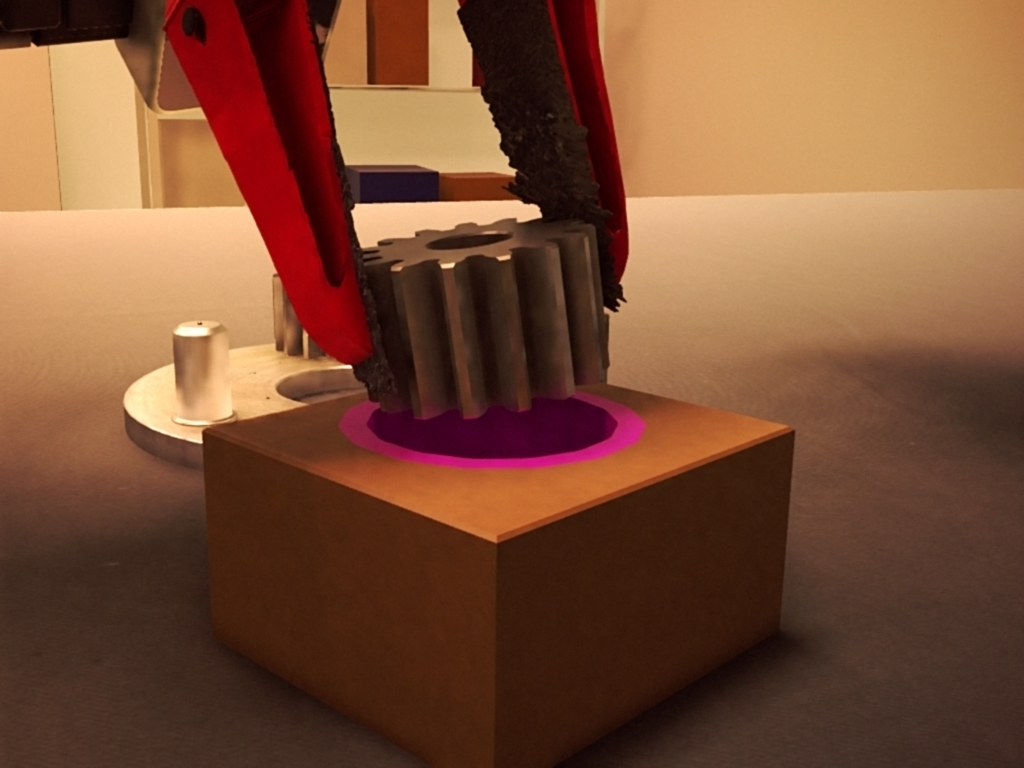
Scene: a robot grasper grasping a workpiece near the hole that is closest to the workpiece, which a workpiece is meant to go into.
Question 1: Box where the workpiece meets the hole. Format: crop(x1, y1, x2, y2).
crop(270, 190, 680, 600)
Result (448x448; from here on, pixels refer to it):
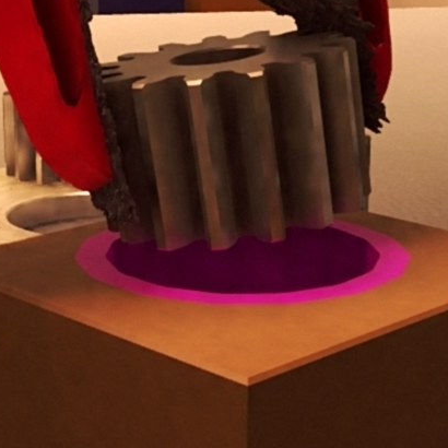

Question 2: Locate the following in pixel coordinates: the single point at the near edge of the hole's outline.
x=242, y=294

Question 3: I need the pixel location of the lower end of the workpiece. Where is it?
x=239, y=208

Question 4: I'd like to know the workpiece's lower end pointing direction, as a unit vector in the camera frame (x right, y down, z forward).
[0.13, 0.95, 0.28]

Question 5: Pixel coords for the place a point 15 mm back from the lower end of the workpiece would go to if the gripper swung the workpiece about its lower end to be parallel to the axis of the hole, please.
x=240, y=115

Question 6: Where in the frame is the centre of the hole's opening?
x=243, y=251

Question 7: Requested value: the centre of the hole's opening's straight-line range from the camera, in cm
20.4 cm

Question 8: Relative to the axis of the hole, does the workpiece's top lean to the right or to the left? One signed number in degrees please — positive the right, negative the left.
-8

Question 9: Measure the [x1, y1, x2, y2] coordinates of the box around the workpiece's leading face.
[108, 171, 370, 251]

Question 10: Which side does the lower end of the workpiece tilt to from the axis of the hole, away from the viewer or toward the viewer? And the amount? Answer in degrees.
2° away

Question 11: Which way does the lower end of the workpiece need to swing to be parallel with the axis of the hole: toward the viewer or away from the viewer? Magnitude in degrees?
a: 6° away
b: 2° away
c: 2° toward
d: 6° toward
c

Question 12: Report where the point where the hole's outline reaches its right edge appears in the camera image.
x=379, y=253

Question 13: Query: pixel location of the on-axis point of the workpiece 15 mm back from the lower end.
x=227, y=117

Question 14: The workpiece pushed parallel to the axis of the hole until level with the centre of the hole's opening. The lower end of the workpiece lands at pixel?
x=239, y=251

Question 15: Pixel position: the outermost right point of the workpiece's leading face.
x=371, y=191
